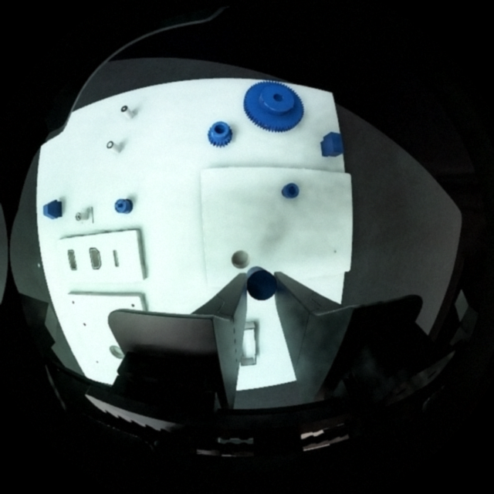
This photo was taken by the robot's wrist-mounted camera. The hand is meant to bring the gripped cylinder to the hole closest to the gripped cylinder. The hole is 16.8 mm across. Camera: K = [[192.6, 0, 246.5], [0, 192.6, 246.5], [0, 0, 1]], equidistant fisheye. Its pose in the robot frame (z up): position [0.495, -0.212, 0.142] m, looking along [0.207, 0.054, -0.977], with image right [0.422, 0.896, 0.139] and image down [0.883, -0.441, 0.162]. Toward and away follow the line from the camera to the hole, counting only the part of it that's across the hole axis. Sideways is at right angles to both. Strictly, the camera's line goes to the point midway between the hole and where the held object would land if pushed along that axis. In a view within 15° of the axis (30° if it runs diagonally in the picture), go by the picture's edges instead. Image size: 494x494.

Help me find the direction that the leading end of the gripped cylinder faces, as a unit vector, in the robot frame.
[0.25, 0.02, -0.97]
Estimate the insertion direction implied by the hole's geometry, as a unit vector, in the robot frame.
[0.00, 0.00, -1.00]
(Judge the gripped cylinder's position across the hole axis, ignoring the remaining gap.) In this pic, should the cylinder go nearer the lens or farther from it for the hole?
Nearer
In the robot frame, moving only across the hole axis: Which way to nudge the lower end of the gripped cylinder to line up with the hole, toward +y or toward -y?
-y
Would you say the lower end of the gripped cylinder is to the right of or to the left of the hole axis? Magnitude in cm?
right, 0.44 cm
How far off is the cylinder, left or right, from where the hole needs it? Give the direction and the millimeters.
4.4 mm right
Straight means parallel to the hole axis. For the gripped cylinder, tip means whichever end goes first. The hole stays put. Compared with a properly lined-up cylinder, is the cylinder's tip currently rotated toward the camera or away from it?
The tip is rotated 15° away from the camera.
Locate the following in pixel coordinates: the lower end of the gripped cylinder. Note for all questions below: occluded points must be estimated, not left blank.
(256, 276)
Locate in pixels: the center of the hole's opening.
(241, 259)
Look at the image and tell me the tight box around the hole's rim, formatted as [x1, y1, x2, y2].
[231, 250, 250, 268]
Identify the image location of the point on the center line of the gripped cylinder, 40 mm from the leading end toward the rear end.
(260, 283)
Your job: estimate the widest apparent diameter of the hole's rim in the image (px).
19 px
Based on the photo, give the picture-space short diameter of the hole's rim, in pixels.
18 px
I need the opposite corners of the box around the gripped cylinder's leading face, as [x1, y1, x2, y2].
[246, 266, 266, 286]
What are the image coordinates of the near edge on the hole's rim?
(236, 251)
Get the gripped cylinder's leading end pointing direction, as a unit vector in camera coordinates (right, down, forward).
[-0.01, 0.06, 1.00]
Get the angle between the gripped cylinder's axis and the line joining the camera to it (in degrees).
7°
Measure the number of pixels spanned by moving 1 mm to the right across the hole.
1.1
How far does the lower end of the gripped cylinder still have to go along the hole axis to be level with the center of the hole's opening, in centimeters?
Unclear when looking along the axis: roughly 1.40 to 3.20 cm. A side view would help.
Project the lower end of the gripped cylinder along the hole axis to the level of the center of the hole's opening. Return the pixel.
(251, 267)
